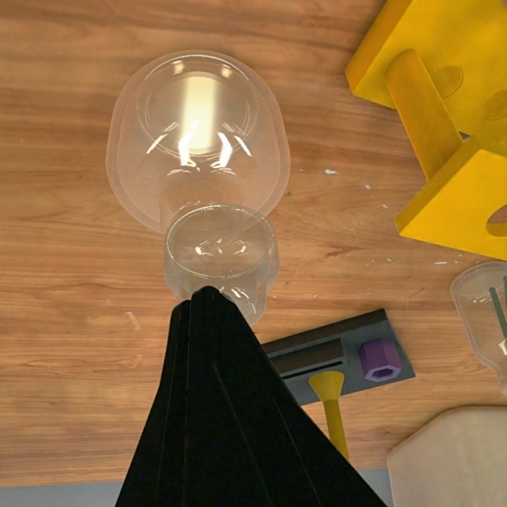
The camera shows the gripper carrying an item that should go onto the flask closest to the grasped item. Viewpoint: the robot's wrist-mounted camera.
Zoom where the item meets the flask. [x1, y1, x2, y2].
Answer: [150, 130, 340, 320]
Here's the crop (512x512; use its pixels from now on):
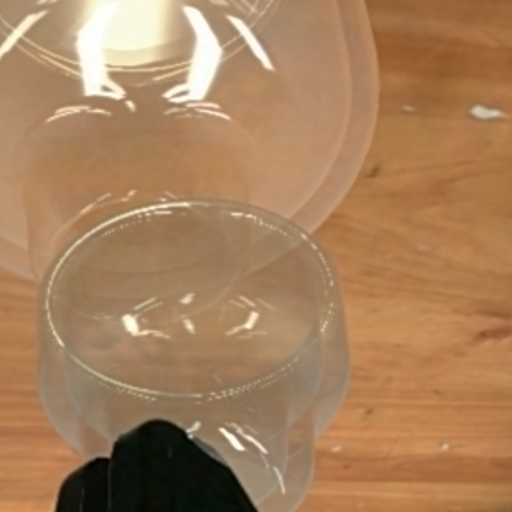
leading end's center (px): (190, 305)
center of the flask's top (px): (141, 264)
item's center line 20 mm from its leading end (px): (198, 430)
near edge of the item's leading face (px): (187, 192)
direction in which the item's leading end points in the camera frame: [-0.09, -0.75, 0.66]

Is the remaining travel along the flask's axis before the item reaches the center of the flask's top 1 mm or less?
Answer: no
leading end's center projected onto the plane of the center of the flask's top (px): (185, 222)

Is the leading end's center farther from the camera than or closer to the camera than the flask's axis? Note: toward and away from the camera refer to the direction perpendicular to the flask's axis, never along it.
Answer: closer

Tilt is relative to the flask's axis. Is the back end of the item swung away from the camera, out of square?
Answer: No
